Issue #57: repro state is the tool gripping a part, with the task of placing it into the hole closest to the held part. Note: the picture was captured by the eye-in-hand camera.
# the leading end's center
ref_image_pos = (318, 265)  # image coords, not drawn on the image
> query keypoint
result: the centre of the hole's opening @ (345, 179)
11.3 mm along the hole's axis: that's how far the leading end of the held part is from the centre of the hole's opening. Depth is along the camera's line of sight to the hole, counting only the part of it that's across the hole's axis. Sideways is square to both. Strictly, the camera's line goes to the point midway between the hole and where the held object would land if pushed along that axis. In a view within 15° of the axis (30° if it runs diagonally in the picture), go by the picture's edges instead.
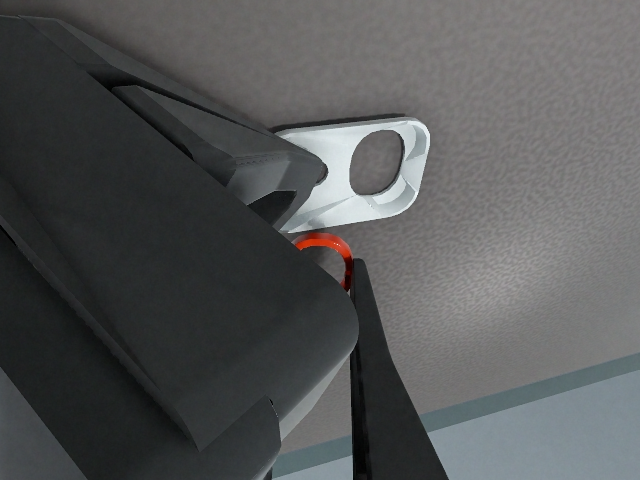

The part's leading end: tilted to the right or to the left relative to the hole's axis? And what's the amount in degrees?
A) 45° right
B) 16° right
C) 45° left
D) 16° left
B
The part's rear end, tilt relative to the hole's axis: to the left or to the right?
left
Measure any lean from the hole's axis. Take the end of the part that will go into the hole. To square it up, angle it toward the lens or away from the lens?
Toward the lens
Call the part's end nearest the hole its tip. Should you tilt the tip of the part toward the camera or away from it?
toward
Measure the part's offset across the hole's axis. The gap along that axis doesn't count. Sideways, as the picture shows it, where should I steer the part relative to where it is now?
Further right
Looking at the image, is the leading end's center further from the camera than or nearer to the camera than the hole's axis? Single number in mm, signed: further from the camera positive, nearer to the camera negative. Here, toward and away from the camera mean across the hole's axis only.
18.1
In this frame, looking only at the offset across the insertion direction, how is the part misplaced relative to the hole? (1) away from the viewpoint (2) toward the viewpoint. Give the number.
1
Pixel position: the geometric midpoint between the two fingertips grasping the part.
(318, 263)
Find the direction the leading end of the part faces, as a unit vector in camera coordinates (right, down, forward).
[0.03, -0.64, 0.76]
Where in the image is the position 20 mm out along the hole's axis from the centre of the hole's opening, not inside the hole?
(368, 220)
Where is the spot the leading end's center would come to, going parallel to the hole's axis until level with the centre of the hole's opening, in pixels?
(309, 242)
